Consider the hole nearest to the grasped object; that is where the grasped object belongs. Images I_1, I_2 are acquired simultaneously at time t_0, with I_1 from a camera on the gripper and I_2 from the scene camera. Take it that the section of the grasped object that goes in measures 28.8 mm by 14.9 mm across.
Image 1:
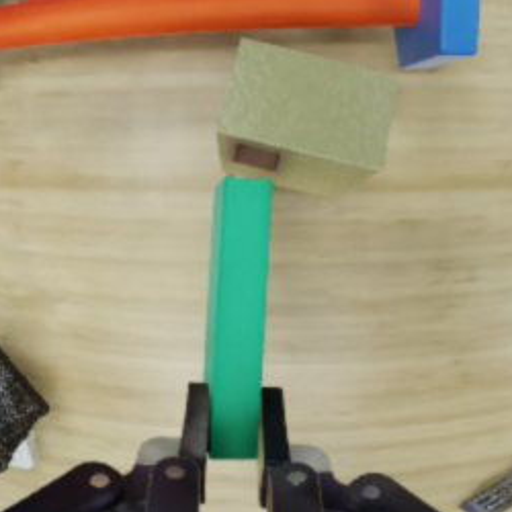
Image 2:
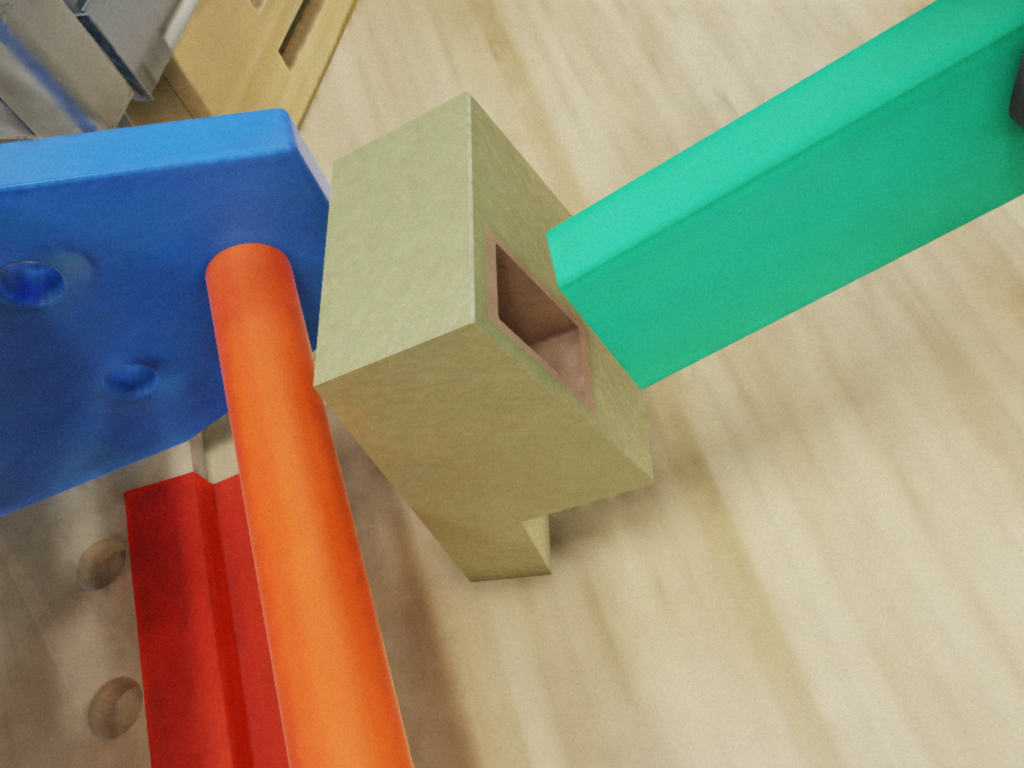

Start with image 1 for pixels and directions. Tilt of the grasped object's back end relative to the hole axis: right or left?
Right
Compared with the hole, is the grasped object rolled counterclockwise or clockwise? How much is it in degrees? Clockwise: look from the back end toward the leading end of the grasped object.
9.1° clockwise
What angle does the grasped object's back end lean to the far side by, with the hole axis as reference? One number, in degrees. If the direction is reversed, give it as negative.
0.6
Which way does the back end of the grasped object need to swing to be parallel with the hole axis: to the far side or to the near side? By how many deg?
0.6° to the near side
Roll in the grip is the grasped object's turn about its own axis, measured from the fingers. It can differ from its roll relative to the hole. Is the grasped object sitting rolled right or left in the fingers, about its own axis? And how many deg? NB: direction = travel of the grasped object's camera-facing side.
8.0° right
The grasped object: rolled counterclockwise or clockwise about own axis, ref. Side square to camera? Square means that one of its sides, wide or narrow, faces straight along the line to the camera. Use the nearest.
Clockwise
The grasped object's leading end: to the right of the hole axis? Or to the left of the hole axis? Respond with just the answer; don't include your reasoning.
Left
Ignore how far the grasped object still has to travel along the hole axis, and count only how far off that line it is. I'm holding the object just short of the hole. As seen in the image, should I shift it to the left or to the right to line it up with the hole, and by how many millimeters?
To the right, 2.4 mm
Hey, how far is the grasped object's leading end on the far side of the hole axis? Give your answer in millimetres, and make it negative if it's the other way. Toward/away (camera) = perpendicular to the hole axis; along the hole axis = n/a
-0.4
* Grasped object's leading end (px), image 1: x=241, y=184
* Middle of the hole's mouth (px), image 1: x=255, y=157
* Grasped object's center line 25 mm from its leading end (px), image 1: x=236, y=259
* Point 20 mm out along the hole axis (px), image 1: x=240, y=214
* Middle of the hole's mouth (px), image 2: x=542, y=323
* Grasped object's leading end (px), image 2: x=593, y=313
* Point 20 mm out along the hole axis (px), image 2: x=646, y=283
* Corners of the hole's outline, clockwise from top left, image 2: x=495, y=242, x=579, y=327, x=585, y=398, x=498, y=318
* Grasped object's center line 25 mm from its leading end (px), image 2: x=728, y=239
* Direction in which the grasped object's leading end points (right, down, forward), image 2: [-0.84, 0.45, 0.31]
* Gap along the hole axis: 10.1 mm
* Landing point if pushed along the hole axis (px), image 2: x=541, y=333
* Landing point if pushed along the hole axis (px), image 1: x=248, y=155
